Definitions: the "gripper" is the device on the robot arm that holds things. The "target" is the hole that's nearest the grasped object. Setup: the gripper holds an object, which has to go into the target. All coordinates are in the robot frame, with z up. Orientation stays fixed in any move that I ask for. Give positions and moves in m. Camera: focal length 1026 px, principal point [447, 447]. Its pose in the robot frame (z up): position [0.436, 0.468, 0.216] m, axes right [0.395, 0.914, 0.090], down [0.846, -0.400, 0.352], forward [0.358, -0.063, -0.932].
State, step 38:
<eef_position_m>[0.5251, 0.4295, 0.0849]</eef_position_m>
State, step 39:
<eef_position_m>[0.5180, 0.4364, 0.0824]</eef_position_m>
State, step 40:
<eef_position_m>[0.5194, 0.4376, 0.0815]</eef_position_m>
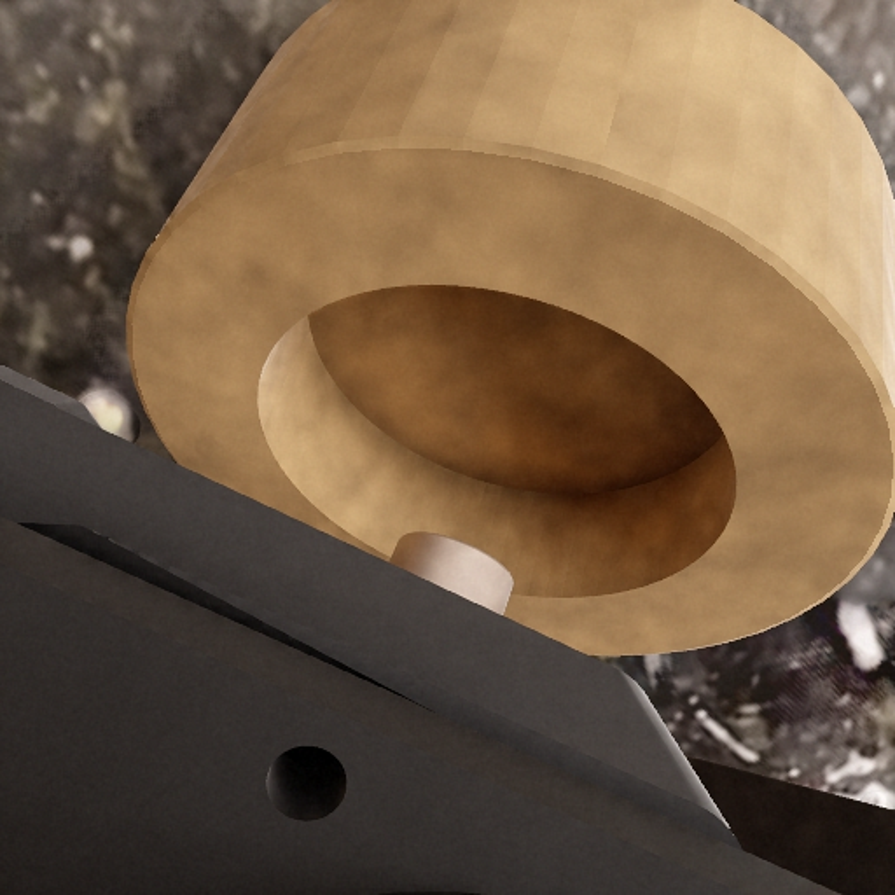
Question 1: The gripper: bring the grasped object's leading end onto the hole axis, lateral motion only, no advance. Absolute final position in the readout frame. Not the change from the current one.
[0.5111, 0.4428, 0.0882]
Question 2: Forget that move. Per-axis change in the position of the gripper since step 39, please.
[0.0014, 0.0012, -0.0009]
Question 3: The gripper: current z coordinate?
0.0815
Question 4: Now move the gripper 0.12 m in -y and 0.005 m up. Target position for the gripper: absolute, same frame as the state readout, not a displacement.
[0.5194, 0.3176, 0.0865]
